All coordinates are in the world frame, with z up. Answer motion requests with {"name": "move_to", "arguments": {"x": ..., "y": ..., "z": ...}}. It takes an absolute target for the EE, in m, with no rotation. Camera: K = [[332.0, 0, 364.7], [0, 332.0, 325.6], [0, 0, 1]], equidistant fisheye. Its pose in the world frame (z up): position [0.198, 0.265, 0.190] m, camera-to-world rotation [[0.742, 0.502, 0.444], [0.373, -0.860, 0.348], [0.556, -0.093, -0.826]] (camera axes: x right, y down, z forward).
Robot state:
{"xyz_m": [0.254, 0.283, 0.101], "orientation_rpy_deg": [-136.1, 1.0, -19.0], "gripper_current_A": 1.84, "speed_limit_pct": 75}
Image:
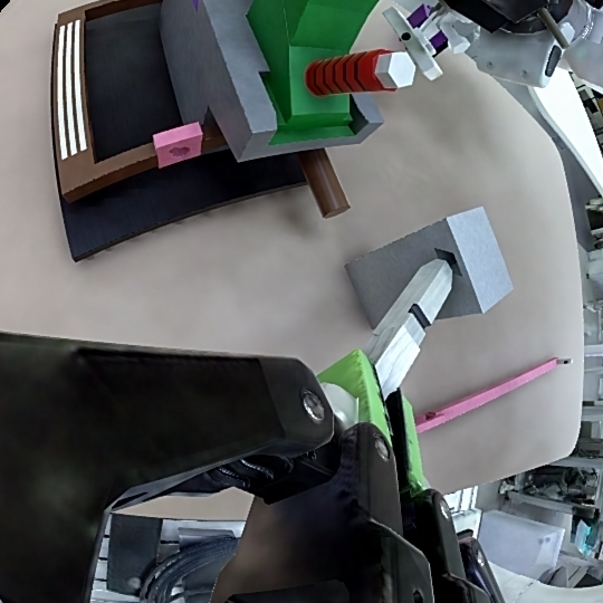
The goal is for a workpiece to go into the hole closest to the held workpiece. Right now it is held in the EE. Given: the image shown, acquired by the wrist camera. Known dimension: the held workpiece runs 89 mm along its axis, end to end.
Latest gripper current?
1.84 A
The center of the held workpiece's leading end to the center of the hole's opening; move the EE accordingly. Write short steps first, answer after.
Now at [0.254, 0.283, 0.101]
Move by [0.002, 0.003, 0.000]
x: 0.254 + 0.002 = 0.256
y: 0.283 + 0.003 = 0.286
z: 0.101 + 0.000 = 0.101
=> {"name": "move_to", "arguments": {"x": 0.256, "y": 0.286, "z": 0.101}}
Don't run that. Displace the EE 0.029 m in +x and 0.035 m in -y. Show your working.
Now at [0.254, 0.283, 0.101]
Move by [0.029, -0.035, 0.000]
x: 0.254 + 0.029 = 0.283
y: 0.283 - 0.035 = 0.248
z: 0.101 + 0.000 = 0.101
=> {"name": "move_to", "arguments": {"x": 0.283, "y": 0.248, "z": 0.101}}
